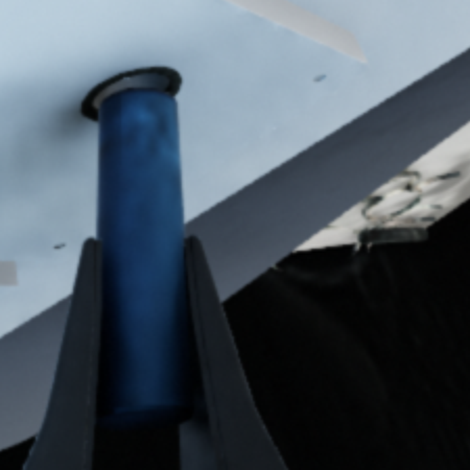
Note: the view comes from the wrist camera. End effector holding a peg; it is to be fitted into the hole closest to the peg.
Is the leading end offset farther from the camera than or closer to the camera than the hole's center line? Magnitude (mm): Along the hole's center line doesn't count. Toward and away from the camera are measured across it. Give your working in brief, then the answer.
Leading end at (138, 105), hole at (132, 95)
Gap along the axis ≈ 4.8 mm
Pushed straight in, it lands at (132, 83)
Its miss has a component of 11.6 px closer to the camera
Scale that way ≈ 2.16 px/mm
Offset = 11.6 / 2.16 = 5.4 mm
=> Closer, 5.4 mm

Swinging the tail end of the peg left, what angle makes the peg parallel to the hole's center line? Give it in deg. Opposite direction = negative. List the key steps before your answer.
Leading end at (138, 105)
30 mm back along its center line: (141, 274)
If it were straight, that would be at (180, 268)
The difference has a component of 40.2 px left
At about 5.87 px/mm, that's 40.2 / 5.87 = 6.8 mm
Its tail end leans asin(6.8 / 30) = 13° that way, so its leading end points right
=> -13

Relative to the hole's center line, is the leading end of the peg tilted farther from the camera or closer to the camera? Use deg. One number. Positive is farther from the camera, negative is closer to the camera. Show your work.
If it were straight, the peg would be seen about 66° from end-on
It's seen about 64° from end-on
Its tail end leans 66 - 64 = 2° closer to the camera, so its leading end points farther from the camera
=> 2
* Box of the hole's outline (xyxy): [92, 73, 171, 116]
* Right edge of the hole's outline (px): (171, 82)
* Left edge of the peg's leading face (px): (99, 108)
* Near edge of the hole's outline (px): (127, 77)
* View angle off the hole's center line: 65°
